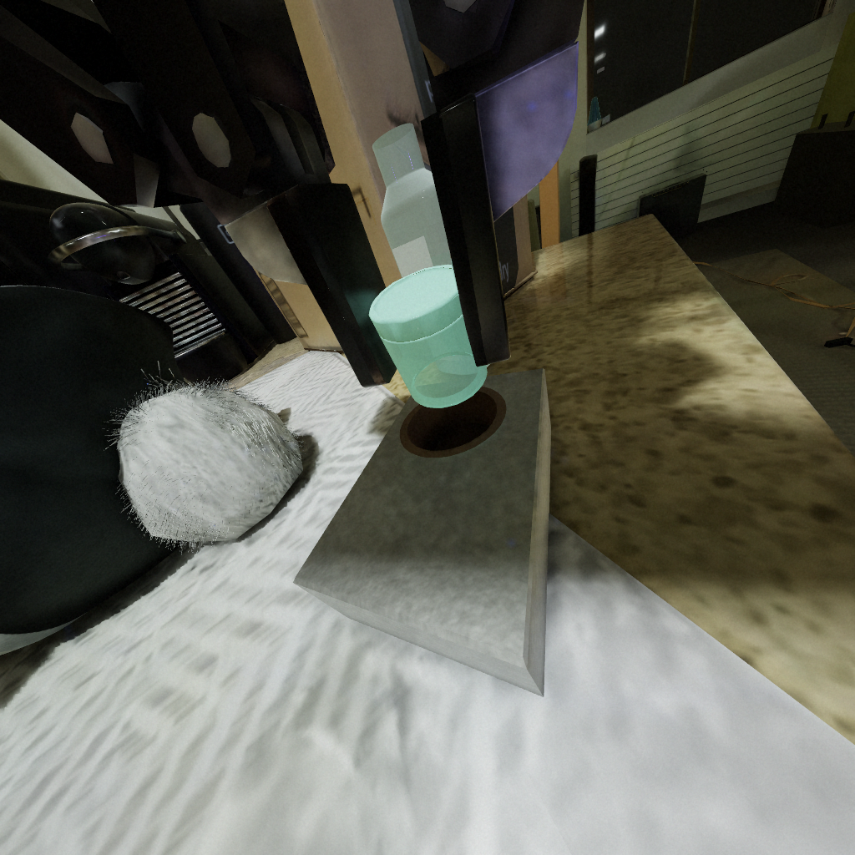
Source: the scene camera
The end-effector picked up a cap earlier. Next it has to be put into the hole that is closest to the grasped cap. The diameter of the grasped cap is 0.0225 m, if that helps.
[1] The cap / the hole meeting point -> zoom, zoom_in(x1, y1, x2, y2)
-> zoom_in(340, 220, 580, 460)
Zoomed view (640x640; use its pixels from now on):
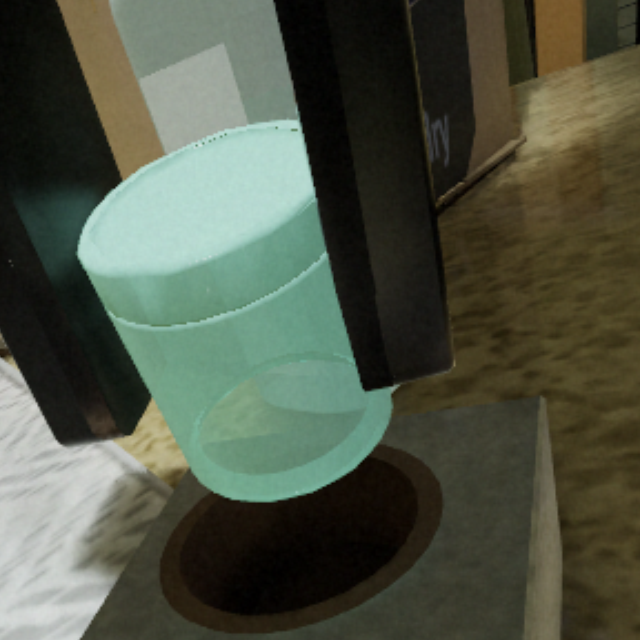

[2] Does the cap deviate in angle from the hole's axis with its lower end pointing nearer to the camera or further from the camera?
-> further

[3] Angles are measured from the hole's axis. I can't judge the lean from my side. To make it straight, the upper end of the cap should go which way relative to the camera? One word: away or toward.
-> away

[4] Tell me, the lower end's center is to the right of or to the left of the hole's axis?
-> right

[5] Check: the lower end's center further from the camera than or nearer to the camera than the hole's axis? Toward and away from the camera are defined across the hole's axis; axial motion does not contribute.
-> further
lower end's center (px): (286, 424)
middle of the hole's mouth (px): (293, 525)
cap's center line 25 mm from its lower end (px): (202, 196)
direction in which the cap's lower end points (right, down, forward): [0.33, 0.60, 0.73]
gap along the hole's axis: 11.3 mm
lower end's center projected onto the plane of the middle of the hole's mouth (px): (315, 506)
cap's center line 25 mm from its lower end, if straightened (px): (198, 178)
